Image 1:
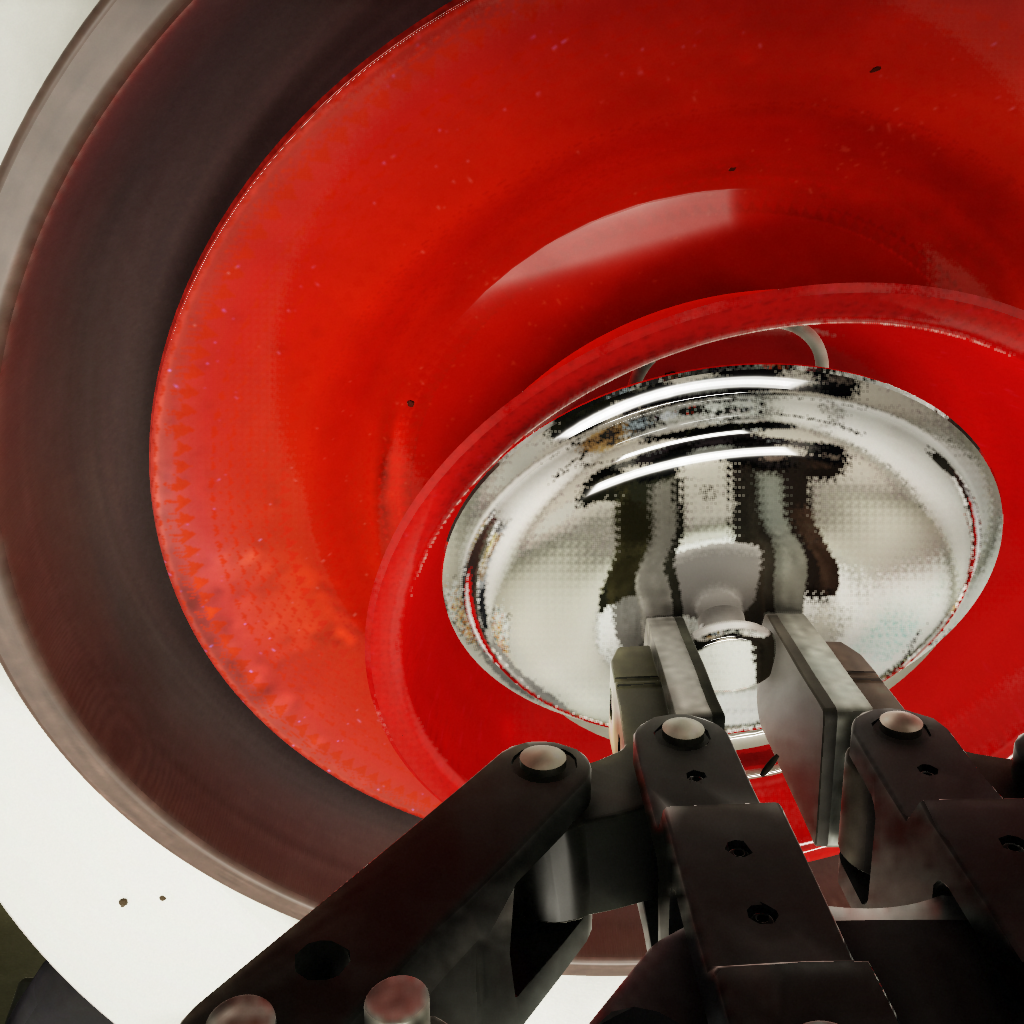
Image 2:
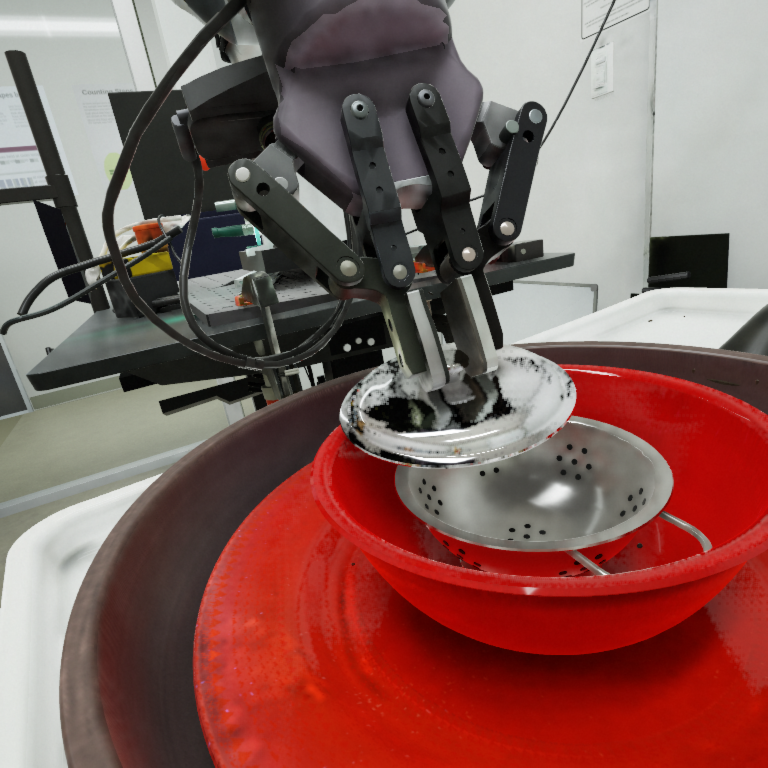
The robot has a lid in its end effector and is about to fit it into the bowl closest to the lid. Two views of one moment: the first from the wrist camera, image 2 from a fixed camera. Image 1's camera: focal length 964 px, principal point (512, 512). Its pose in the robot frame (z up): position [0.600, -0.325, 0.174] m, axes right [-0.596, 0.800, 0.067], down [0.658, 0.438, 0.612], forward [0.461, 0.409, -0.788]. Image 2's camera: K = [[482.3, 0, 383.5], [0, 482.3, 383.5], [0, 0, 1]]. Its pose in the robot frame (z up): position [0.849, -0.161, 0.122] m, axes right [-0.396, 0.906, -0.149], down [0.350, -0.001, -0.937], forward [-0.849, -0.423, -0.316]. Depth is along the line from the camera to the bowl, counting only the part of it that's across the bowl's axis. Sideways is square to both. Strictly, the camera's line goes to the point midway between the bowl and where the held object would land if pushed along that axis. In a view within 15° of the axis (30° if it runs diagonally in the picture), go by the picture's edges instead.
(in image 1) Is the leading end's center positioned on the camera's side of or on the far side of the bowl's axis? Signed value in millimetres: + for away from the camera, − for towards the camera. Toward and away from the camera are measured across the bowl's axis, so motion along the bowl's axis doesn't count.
-33
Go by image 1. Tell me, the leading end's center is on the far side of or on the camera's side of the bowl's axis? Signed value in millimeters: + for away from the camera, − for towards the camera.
-33
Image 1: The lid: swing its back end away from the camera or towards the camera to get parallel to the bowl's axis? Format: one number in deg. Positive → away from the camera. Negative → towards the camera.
-6
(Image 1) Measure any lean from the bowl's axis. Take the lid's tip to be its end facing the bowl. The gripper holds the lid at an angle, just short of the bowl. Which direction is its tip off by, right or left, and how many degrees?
Right, 6 degrees
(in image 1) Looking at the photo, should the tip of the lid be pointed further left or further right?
It should be pointed further left.
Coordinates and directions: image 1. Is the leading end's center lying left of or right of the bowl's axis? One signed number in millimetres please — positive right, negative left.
-4
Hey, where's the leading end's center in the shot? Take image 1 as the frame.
(713, 580)
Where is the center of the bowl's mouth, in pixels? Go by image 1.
(764, 654)
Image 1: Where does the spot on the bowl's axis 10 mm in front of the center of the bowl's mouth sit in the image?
(778, 691)
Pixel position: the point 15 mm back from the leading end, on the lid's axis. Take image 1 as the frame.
(726, 649)
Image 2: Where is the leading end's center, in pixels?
(452, 396)
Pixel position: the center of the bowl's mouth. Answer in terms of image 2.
(524, 432)
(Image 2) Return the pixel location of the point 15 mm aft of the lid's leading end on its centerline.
(448, 364)
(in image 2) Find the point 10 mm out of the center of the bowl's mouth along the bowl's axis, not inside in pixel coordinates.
(522, 408)
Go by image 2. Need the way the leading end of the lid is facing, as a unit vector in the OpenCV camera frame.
[0.18, 0.88, 0.45]
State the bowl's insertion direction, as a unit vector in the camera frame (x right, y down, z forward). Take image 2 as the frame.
[0.15, 0.94, 0.32]
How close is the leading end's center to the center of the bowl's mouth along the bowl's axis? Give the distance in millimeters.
9 mm
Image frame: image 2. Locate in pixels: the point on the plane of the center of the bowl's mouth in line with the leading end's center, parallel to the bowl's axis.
(455, 415)
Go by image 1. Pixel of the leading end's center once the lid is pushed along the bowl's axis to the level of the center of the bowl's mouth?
(702, 549)
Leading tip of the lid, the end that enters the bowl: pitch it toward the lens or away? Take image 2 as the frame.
Toward the lens
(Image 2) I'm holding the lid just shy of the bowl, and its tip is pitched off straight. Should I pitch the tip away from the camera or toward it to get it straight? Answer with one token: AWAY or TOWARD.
TOWARD
